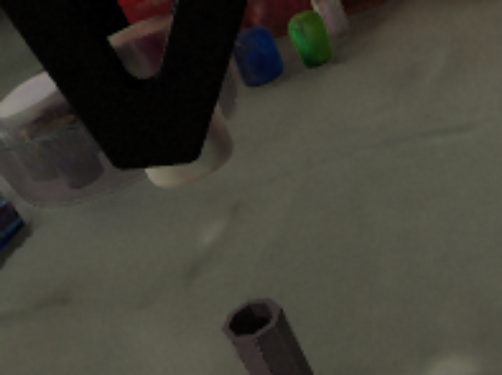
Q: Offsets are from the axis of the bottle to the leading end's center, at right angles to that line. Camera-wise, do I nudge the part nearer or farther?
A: nearer

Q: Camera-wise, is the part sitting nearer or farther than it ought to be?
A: farther

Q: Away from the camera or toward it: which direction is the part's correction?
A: Toward the camera.

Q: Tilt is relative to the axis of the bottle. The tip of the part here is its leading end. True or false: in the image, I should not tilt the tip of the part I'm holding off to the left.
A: True

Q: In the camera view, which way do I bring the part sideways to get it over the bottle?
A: To the left
